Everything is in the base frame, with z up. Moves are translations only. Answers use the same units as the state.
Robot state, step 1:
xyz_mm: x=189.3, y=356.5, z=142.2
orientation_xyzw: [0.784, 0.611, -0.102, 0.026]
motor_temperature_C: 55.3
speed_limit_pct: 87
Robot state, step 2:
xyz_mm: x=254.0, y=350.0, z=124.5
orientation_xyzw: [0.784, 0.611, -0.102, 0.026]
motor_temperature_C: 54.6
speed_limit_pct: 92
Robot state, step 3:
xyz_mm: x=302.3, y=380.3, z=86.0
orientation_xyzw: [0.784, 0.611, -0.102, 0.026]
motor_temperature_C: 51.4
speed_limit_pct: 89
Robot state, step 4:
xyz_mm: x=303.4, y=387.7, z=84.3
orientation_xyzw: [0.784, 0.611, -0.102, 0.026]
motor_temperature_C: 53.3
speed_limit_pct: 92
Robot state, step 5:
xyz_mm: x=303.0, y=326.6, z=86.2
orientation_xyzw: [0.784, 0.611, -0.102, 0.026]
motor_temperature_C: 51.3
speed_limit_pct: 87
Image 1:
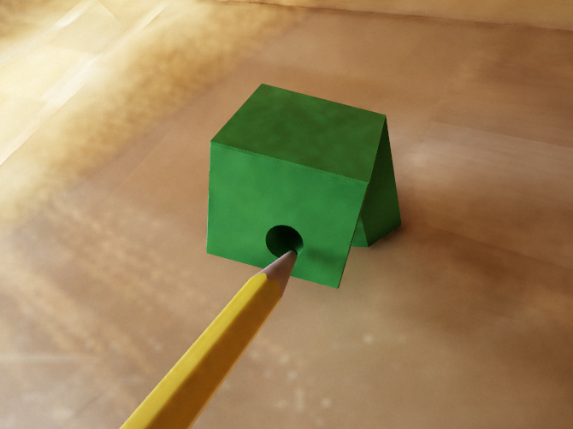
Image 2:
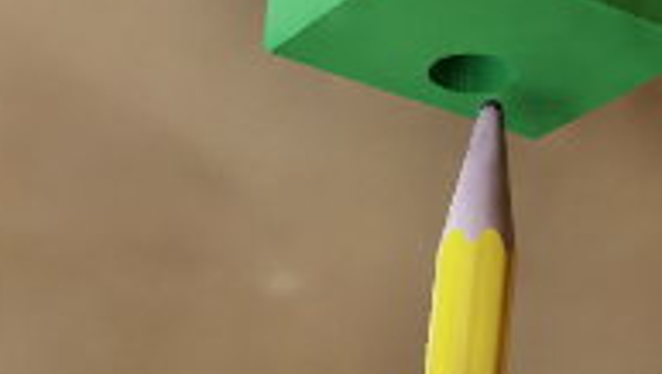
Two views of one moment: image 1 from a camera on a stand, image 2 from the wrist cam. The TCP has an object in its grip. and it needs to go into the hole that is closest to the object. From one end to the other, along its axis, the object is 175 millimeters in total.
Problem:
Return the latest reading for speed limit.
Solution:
87%

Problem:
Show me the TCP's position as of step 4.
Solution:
x=303.4, y=387.7, z=84.3
